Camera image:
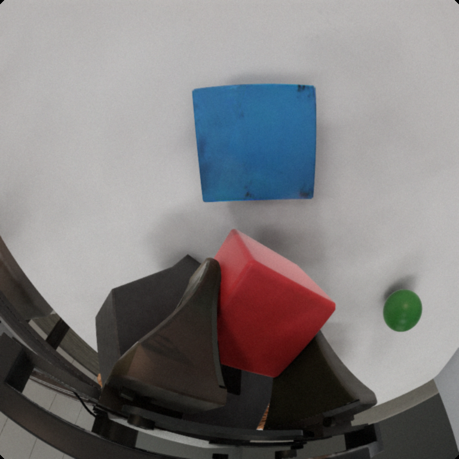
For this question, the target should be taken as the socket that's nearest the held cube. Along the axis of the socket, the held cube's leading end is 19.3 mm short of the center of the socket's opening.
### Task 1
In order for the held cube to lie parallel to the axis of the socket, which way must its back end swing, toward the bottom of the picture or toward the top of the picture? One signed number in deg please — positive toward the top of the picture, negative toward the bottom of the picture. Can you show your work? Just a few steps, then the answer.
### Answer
Leading end at (229, 336)
30 mm back along its center line: (260, 295)
If it were straight, that would be at (269, 310)
The difference has a component of 18.0 px toward the top of the picture
At about 2.01 px/mm, that's 18.0 / 2.01 = 9.0 mm
Its back end leans asin(9.0 / 30) = 17° that way, so its leading end points toward the bottom of the picture
Final answer: -17
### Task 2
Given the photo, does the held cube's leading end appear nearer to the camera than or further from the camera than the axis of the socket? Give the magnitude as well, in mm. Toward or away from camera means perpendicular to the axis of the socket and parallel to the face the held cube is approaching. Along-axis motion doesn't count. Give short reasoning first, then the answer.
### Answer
Leading end at (229, 336), socket at (210, 346)
Gap along the axis ≈ 19.3 mm
Pushed straight in, it lands at (208, 348)
Its miss has a component of 2.8 px nearer to the camera
Scale that way ≈ 1.19 px/mm
Offset = 2.8 / 1.19 = 2.4 mm
Final answer: Nearer, 2.4 mm
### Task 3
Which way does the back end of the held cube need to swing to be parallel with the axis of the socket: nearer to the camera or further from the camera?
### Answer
Nearer
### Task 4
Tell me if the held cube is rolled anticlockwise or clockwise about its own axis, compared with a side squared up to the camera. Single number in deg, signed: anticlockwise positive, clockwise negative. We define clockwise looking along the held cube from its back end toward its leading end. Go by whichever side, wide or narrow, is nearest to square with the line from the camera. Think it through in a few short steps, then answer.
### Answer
Across its leading end, its midline runs from (188, 320) to (264, 348)
Square to the camera, that would run from (194, 309) to (265, 362)
So it's rolled about 30° anticlockwise
Final answer: 30
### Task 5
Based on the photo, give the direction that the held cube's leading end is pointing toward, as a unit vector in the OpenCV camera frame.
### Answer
[-0.53, 0.84, 0.15]
